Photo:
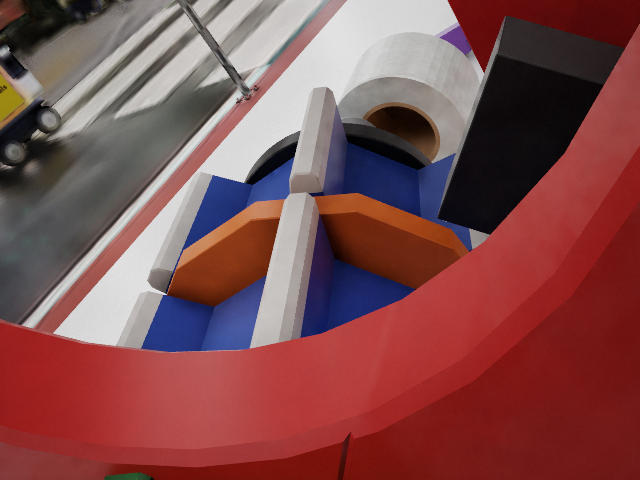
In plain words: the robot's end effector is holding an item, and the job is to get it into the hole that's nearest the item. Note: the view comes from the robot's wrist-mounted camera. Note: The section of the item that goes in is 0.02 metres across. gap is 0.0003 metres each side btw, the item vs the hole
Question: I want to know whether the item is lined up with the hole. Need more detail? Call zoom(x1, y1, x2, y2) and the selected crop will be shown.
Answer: zoom(240, 50, 530, 340)
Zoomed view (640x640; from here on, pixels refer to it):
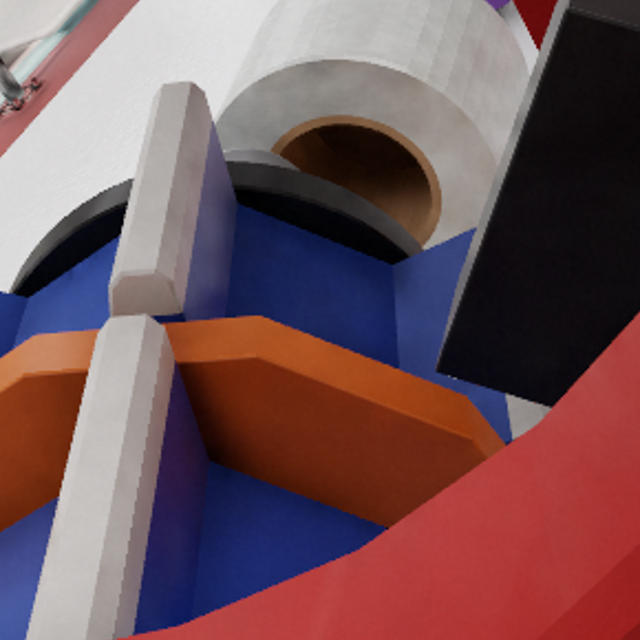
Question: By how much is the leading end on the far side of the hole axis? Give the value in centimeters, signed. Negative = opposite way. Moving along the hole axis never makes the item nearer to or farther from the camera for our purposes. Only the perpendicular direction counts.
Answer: 0.5
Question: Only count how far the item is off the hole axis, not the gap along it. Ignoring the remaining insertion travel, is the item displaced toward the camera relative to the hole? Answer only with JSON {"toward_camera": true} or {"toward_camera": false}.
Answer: {"toward_camera": false}
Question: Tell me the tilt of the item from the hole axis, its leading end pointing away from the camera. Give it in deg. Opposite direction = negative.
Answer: 12
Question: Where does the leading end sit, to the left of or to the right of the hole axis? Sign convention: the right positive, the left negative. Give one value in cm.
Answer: -1.1
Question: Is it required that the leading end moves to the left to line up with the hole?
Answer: No
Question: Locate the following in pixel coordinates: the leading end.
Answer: (246,210)
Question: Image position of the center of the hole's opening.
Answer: (350,195)
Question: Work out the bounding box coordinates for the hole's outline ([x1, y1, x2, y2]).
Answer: [270, 124, 431, 262]
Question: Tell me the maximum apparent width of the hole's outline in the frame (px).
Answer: 164 px
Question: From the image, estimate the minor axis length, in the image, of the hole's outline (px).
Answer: 135 px
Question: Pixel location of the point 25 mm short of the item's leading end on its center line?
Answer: (237,307)
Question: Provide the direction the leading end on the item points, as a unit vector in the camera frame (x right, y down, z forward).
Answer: [0.08, -0.55, 0.83]
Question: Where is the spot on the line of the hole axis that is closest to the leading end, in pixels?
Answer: (343,212)
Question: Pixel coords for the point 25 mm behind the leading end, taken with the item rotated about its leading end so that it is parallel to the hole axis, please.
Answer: (194,331)
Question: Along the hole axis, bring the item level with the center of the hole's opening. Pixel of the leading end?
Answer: (254,192)
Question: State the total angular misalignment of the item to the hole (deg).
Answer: 15°
